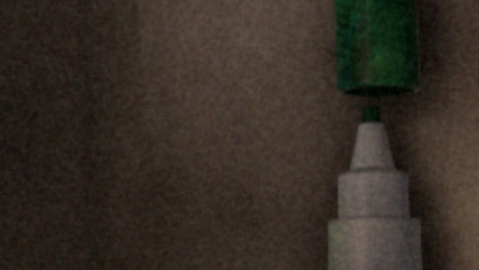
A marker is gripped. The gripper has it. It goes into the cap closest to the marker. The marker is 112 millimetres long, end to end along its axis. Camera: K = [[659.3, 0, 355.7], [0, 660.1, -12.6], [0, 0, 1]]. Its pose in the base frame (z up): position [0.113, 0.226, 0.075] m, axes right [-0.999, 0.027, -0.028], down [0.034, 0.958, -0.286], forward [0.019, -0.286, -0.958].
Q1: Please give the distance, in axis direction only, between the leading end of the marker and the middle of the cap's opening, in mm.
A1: 2.6
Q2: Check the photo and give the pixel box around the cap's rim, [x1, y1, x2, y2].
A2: [344, 86, 413, 96]
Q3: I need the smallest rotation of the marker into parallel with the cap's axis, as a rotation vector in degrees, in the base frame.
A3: [-7, 0, 0]
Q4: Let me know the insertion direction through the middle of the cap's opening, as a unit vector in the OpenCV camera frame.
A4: [-0.03, -0.96, 0.28]
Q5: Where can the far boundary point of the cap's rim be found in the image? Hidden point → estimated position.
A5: [378, 96]
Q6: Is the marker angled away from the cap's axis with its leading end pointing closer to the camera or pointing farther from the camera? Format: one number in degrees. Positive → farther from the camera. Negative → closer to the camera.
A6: +7
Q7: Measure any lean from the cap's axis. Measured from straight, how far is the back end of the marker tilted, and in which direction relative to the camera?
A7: 7°, toward the camera
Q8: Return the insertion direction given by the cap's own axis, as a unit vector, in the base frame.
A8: [0.00, -1.00, 0.00]
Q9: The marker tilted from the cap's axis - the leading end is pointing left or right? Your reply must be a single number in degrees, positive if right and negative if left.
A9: 0
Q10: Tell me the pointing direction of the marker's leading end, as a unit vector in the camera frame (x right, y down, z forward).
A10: [-0.02, -0.92, 0.39]
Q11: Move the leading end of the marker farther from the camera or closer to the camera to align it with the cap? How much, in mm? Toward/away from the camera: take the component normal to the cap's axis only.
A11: Unclear from this view: somewhere between 12.0 mm closer and 1.0 mm farther. I'd look again from closer, or from another side.
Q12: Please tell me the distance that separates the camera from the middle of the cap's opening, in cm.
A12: 13.4 cm
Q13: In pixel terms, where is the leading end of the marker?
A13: [371, 106]
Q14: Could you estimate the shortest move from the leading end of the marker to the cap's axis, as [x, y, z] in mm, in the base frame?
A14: [-1.7, 0.0, 2.8]
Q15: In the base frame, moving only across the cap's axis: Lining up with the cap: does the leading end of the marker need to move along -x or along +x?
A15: -x
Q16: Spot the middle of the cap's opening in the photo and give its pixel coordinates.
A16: [378, 91]
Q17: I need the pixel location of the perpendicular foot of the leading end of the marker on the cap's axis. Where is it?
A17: [379, 104]
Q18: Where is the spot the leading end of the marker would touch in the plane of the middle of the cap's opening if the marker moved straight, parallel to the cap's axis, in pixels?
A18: [370, 93]
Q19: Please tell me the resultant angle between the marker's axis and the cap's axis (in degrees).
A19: 7
